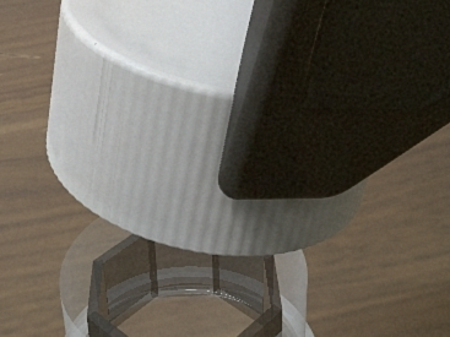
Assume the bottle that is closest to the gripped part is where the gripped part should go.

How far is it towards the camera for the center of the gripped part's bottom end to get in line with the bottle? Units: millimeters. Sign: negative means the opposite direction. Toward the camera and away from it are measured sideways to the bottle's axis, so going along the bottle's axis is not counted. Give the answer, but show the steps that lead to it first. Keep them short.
Bottom at [205, 155], bottle at [183, 283]
Gap along the axis ≈ 21.2 mm
Pushed straight on, it lands at [209, 291]
Its miss has a component of 8.7 px nearer to the camera
Scale that way ≈ 5.55 px/mm
Offset = 8.7 / 5.55 = 1.6 mm
Final answer: -1.6

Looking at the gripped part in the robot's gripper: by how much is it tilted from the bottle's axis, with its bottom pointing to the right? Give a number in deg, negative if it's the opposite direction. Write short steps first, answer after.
Bottom at [205, 155]
10 mm back along its center line: [219, 79]
If it were straight, that would be at [203, 81]
The difference has a component of 16.7 px to the right
At about 8.94 px/mm, that's 16.7 / 8.94 = 1.9 mm
Its back end leans asin(1.9 / 10) = 11° that way, so its bottom points to the left
Final answer: -11

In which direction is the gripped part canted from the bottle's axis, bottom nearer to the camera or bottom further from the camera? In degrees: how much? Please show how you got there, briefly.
Bottom at [205, 155]
10 mm back along its center line: [219, 79]
If it were straight, that would be at [203, 81]
The difference has a component of 2.7 px further from the camera
At about 4.52 px/mm, that's 2.7 / 4.52 = 0.6 mm
Its back end leans asin(0.6 / 10) = 3° that way, so its bottom points nearer to the camera
Final answer: nearer, 3°
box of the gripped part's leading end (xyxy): [46, 80, 361, 258]
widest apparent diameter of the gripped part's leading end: 321 px
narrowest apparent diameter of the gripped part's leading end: 168 px
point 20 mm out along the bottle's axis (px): [177, 157]
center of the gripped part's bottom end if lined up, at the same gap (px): [177, 148]
